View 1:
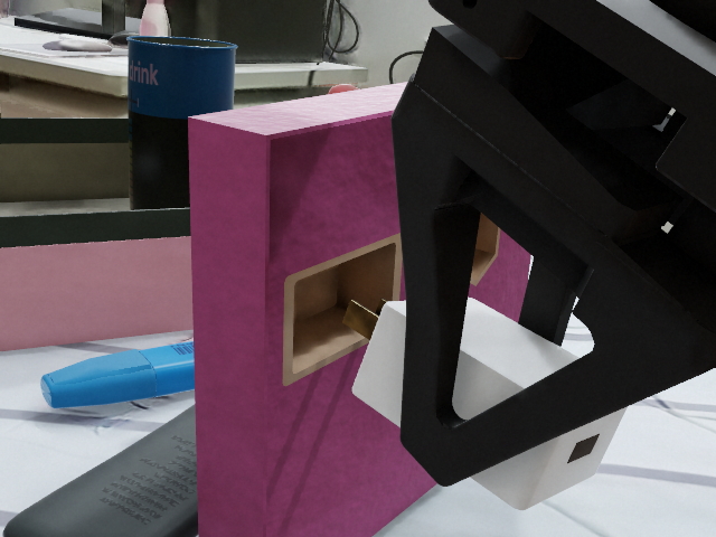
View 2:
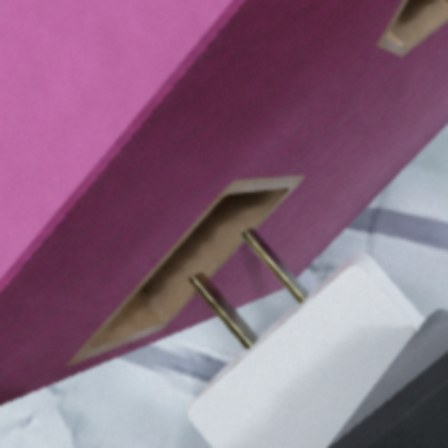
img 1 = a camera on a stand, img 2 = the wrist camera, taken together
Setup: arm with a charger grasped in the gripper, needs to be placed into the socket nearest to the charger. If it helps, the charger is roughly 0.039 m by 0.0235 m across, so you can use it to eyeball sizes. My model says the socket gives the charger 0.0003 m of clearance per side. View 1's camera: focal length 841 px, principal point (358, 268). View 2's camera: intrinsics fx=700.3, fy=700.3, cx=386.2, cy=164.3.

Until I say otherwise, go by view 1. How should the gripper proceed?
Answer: Tilt the charger's rear end 10.2° up in the image, pivoting on its leading end. Turn it 14.5° counterclockwise, as seen from its rear end. Move the charger 5.2 mm closer to the camera. Then push it straight in.
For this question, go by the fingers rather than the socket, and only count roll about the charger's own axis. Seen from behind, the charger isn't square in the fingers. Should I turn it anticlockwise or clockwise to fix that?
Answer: anticlockwise
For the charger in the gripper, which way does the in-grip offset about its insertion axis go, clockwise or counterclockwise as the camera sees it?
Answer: clockwise
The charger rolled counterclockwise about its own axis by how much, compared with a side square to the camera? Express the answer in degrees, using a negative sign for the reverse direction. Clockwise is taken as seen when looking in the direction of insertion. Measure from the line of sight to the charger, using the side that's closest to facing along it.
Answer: 21.0
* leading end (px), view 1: (362, 309)
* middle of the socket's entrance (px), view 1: (346, 305)
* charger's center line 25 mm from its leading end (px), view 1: (438, 356)
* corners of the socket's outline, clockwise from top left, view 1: (294, 281), (396, 241), (390, 324), (292, 375)
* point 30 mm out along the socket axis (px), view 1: (447, 342)
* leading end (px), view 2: (220, 252)
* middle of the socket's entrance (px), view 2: (192, 265)
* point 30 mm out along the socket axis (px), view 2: (298, 393)
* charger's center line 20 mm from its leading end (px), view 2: (291, 335)
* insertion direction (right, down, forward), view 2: [-0.67, -0.71, 0.20]
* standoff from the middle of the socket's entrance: 1.5 mm
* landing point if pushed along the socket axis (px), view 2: (215, 246)
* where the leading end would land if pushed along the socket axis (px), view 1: (358, 307)
